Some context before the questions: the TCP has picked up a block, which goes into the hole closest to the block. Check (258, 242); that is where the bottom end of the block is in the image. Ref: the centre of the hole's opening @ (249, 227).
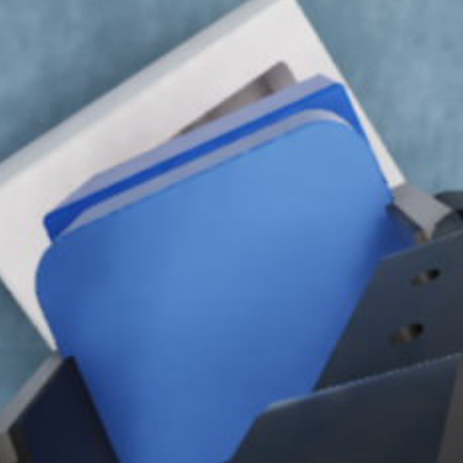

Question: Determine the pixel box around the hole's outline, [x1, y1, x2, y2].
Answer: [74, 58, 400, 405]

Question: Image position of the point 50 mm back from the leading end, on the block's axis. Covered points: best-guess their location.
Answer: (259, 329)

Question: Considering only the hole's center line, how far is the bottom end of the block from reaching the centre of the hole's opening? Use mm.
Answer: 14.5 mm

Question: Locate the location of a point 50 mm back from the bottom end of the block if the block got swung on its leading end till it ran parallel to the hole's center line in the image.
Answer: (337, 328)

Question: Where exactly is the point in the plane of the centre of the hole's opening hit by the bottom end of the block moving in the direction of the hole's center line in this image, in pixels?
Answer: (243, 226)

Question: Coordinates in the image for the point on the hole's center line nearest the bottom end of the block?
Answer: (264, 243)

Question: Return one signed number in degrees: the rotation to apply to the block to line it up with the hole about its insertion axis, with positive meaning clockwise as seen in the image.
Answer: -9

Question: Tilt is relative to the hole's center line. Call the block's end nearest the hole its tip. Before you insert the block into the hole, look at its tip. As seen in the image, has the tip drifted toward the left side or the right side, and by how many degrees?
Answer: The right side, 16 degrees

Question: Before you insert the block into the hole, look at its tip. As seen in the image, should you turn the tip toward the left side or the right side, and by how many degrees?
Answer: The left side, 16 degrees

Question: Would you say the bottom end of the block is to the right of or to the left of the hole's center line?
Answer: left
